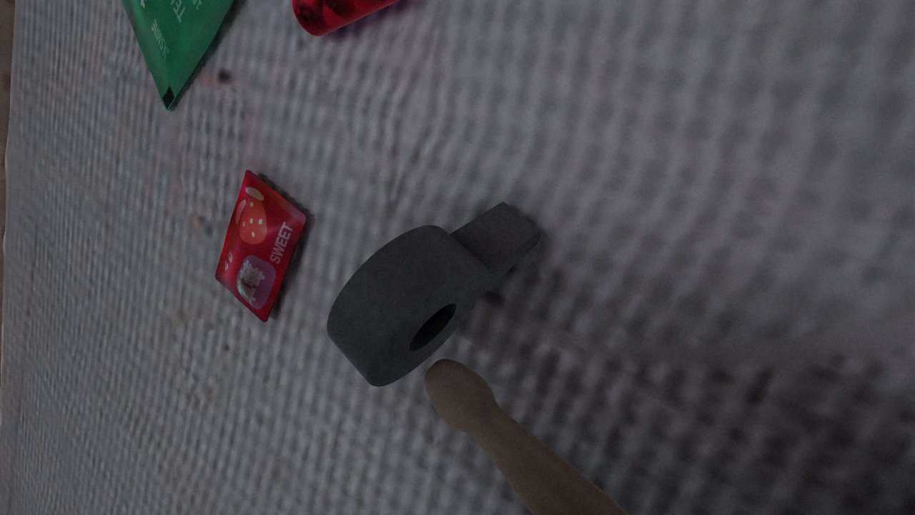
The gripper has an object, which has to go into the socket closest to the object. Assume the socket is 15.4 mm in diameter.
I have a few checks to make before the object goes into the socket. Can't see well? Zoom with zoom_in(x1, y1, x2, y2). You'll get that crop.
zoom_in(360, 235, 640, 515)
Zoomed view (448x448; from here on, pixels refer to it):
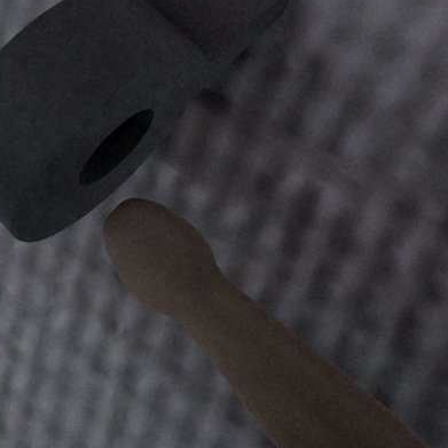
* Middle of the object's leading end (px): (114, 209)
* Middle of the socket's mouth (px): (117, 147)
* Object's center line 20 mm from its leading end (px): (209, 306)
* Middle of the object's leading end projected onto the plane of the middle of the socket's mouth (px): (92, 187)
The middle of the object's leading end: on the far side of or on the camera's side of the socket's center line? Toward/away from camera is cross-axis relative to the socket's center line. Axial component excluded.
Far side
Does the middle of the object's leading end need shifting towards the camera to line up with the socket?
Yes
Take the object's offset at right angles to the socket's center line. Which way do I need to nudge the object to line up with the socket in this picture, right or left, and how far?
Right, 6.9 mm
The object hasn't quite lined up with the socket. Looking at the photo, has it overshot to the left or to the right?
It has overshot to the left.
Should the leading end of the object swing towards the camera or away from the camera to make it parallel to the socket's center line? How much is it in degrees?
Away, 4°
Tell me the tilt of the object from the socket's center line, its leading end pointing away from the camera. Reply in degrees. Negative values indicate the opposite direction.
-4
